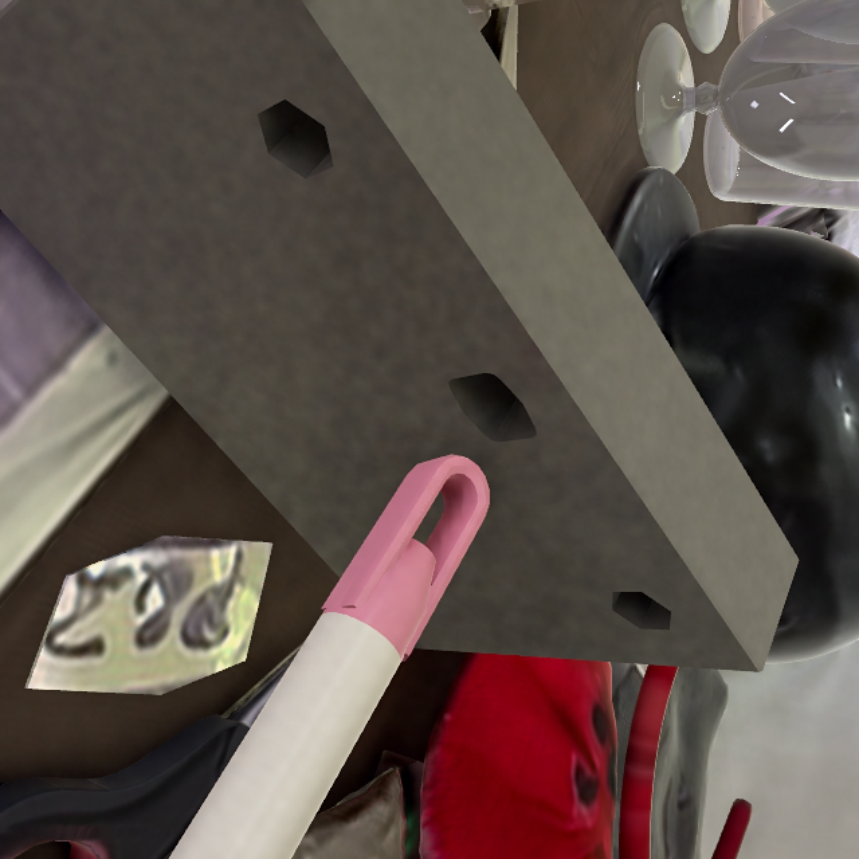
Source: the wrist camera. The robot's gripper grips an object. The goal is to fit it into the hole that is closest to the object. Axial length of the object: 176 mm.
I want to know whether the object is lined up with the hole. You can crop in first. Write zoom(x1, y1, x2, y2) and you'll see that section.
zoom(190, 220, 620, 650)
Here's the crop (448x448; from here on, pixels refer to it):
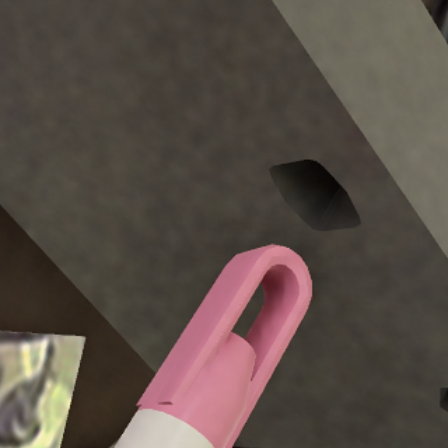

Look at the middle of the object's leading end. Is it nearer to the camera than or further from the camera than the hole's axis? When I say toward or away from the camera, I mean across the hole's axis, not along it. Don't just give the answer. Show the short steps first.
Leading end at (283, 258), hole at (314, 196)
Gap along the axis ≈ 14.3 mm
Pushed straight in, it lands at (322, 192)
Its miss has a component of 7.7 px nearer to the camera
Scale that way ≈ 3.77 px/mm
Offset = 7.7 / 3.77 = 2.0 mm
Final answer: Nearer

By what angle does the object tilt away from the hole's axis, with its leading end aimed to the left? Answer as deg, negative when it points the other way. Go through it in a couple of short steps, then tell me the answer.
Leading end at (283, 258)
20 mm back along its center line: (221, 362)
If it were straight, that would be at (221, 361)
The difference has a component of 0.5 px to the right
At about 7.17 px/mm, that's 0.5 / 7.17 = 0.1 mm
Its rear end leans asin(0.1 / 20) = 0° that way
Final answer: 0

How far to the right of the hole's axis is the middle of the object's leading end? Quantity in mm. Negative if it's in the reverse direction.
0.7
